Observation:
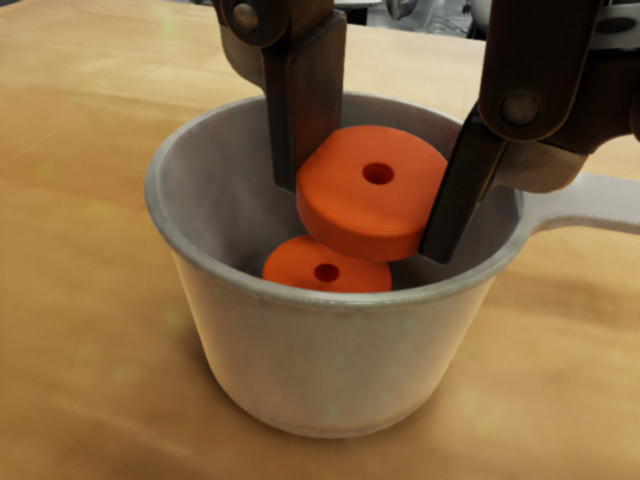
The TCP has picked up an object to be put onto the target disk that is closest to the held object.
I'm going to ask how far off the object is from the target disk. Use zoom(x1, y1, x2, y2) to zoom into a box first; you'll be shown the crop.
zoom(230, 70, 530, 370)
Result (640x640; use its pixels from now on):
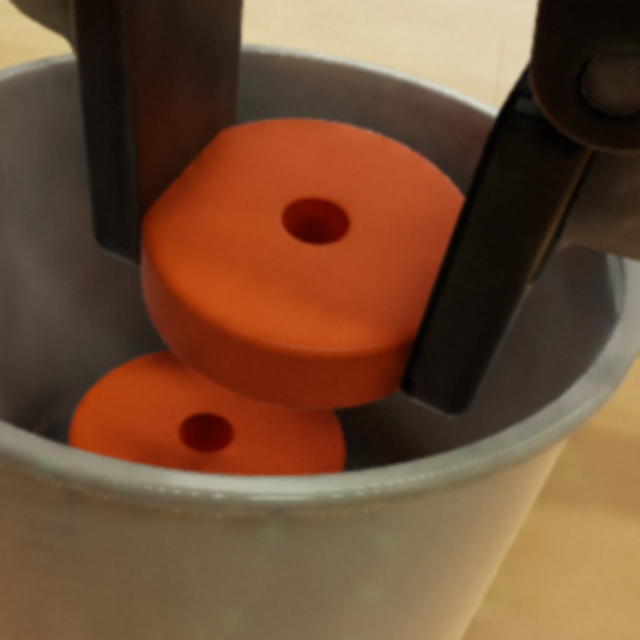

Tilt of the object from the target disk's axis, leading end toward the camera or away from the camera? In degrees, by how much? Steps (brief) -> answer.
If it were straight, the object would be seen about 55° from end-on
It's seen about 44° from end-on
Its top leans 55 - 44 = 11° toward the camera, so its leading end points away from the camera
=> Away, 11°

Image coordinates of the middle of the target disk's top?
(207, 432)

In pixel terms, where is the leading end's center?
(300, 284)

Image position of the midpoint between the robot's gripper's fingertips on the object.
(303, 281)

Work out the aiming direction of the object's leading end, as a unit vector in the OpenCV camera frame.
[-0.03, 0.62, 0.78]

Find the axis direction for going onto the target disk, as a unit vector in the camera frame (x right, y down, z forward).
[-0.04, 0.76, 0.65]

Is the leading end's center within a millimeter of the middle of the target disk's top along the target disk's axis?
No

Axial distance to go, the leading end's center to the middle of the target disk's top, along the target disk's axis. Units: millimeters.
25.0 mm

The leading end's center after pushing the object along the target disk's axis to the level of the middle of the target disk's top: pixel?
(278, 437)

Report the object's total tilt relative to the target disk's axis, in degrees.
11°
